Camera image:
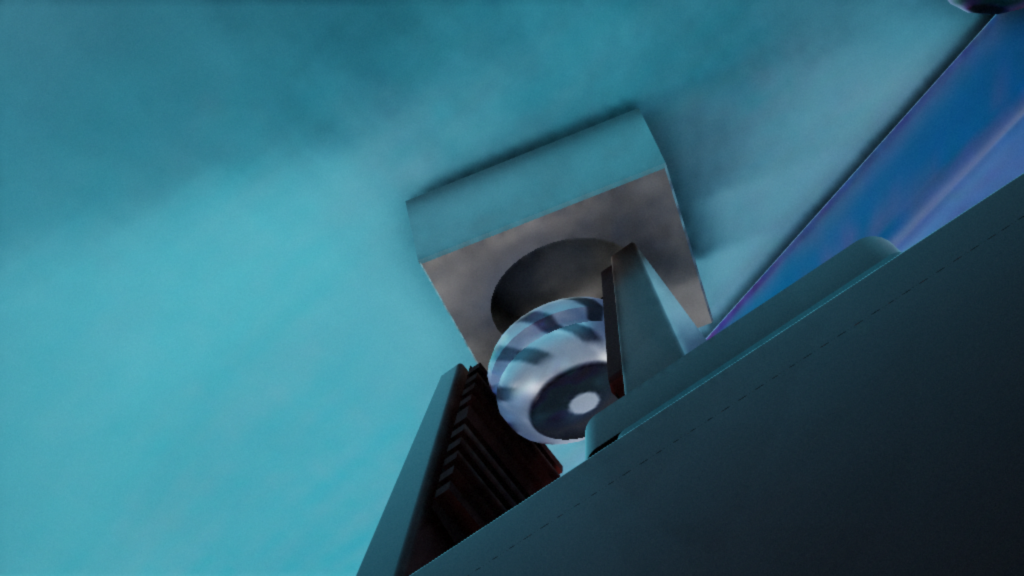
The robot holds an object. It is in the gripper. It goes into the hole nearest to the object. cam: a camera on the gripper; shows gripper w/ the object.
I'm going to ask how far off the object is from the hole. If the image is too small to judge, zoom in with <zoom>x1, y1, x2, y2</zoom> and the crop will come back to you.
<zoom>400, 170, 700, 470</zoom>
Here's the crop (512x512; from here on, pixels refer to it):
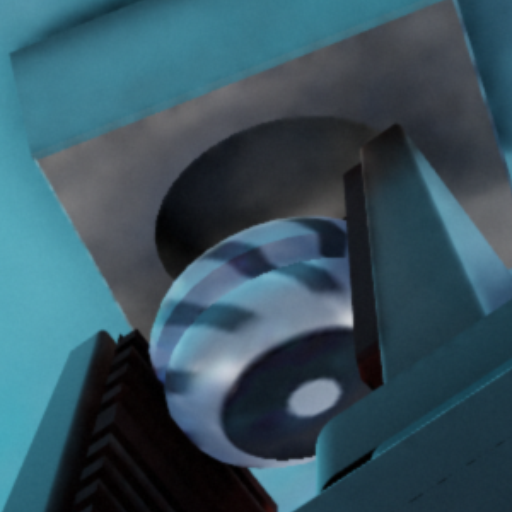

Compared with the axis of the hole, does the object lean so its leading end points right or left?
left

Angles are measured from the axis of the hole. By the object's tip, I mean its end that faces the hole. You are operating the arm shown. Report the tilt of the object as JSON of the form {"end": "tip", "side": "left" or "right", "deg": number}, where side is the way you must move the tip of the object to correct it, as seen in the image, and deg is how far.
{"end": "tip", "side": "right", "deg": 5}
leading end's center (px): [268, 293]
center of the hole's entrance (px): [285, 216]
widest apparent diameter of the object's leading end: 236 px
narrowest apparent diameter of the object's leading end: 152 px
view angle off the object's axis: 50 degrees
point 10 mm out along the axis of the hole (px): [313, 299]
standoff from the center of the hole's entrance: 8 mm
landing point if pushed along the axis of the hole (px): [246, 224]
